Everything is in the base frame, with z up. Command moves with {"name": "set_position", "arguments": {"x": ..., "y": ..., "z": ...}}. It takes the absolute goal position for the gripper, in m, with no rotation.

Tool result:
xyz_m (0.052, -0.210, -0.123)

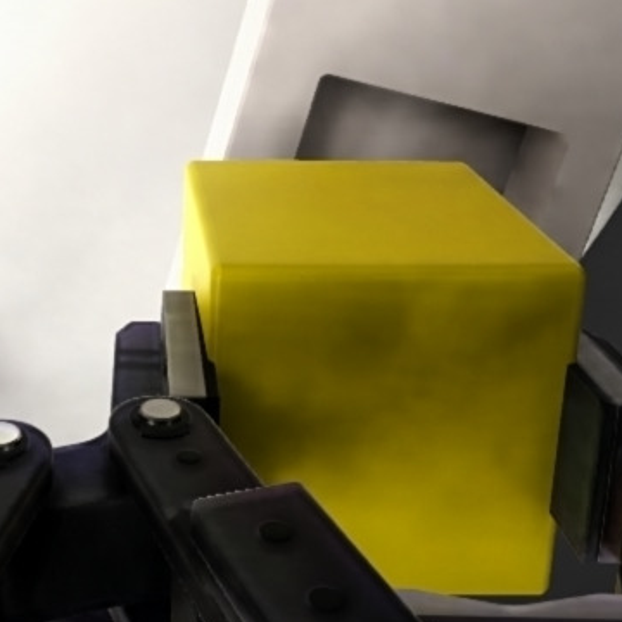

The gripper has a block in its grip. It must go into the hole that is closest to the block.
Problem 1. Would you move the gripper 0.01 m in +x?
{"name": "set_position", "arguments": {"x": 0.062, "y": -0.210, "z": -0.123}}
